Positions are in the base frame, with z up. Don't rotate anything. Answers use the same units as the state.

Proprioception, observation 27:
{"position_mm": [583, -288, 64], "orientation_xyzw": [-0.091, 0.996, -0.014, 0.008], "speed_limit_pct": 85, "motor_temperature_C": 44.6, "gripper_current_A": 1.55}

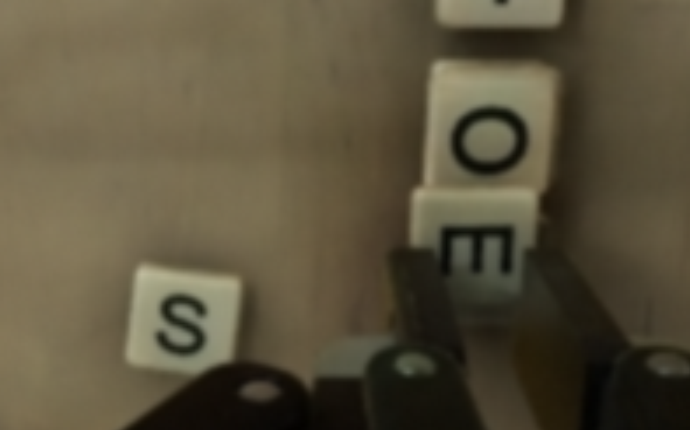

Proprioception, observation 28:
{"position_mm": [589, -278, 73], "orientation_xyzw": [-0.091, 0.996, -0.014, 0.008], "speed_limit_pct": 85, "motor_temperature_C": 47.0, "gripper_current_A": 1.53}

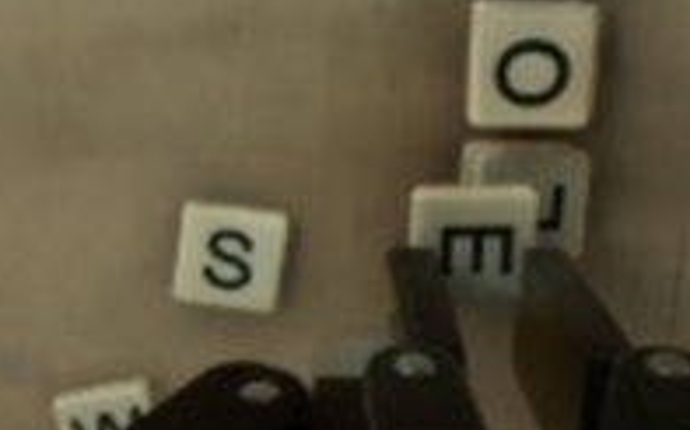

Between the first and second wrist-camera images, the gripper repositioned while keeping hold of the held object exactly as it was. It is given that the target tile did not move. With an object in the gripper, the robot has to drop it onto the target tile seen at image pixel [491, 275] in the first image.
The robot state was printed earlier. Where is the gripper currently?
[589, -278, 73]

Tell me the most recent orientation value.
[-0.091, 0.996, -0.014, 0.008]

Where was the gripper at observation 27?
[583, -288, 64]
